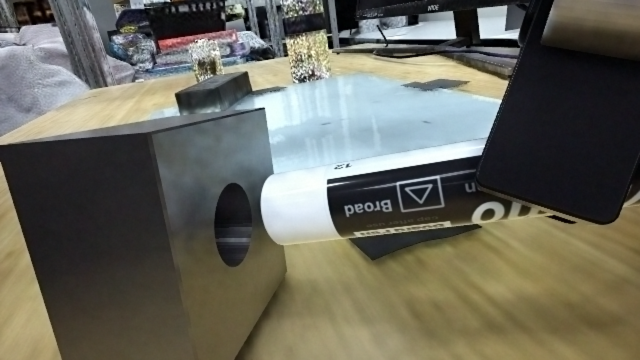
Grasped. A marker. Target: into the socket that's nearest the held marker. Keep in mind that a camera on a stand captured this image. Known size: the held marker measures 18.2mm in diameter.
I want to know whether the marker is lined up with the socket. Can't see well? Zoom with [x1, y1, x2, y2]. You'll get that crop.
[150, 0, 500, 350]
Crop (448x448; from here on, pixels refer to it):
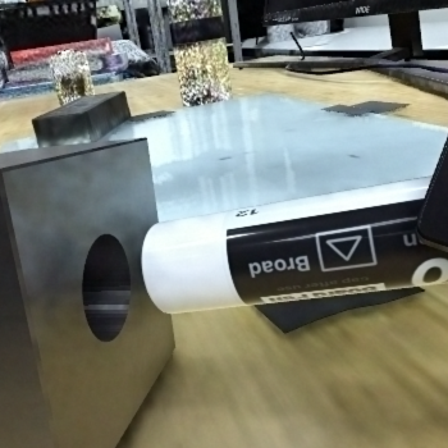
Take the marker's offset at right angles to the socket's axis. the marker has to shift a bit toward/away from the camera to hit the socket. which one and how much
away, 3.0 mm
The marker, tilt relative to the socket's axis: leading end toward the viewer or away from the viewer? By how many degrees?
9.7° away
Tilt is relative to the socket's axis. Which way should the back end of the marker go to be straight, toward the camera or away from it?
Away from the camera, by 9.7°.
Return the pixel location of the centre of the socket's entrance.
(109, 287)
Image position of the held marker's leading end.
(164, 268)
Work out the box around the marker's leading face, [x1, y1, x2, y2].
[139, 223, 185, 314]
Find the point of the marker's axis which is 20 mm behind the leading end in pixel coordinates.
(259, 254)
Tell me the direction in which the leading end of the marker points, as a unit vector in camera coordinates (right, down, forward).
[-0.91, 0.15, 0.38]
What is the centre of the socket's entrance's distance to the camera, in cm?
10.6 cm
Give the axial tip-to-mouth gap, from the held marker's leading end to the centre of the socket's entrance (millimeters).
13.4
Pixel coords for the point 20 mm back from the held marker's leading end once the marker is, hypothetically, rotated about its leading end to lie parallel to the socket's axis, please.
(264, 264)
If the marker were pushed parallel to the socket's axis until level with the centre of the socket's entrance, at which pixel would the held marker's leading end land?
(102, 269)
